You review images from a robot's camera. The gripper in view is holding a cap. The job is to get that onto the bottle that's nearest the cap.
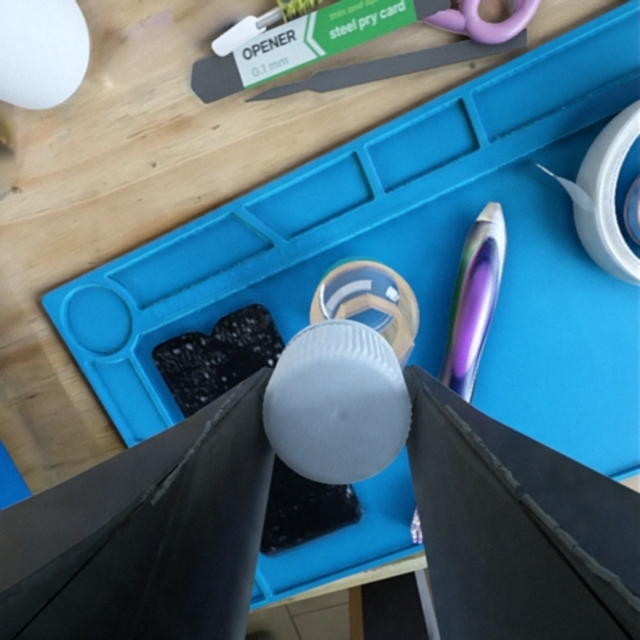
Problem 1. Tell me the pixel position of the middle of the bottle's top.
x=371, y=344
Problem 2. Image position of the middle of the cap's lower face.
x=338, y=378
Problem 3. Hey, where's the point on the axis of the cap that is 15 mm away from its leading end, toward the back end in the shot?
x=336, y=403
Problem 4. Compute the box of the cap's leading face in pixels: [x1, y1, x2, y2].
[277, 318, 400, 433]
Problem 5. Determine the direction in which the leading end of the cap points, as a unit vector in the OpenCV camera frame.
[0.06, -0.24, 0.97]
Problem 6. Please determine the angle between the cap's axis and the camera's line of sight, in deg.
22
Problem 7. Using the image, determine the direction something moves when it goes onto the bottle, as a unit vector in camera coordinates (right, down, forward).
[0.05, -0.21, 0.98]
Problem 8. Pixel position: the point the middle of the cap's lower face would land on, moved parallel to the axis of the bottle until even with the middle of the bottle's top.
x=338, y=352
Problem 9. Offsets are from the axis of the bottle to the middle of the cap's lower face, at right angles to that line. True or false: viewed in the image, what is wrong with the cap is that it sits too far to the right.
False
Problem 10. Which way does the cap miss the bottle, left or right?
left
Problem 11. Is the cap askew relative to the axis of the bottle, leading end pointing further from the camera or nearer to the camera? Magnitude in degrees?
1° nearer
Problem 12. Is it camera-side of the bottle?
No.
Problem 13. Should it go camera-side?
Yes.
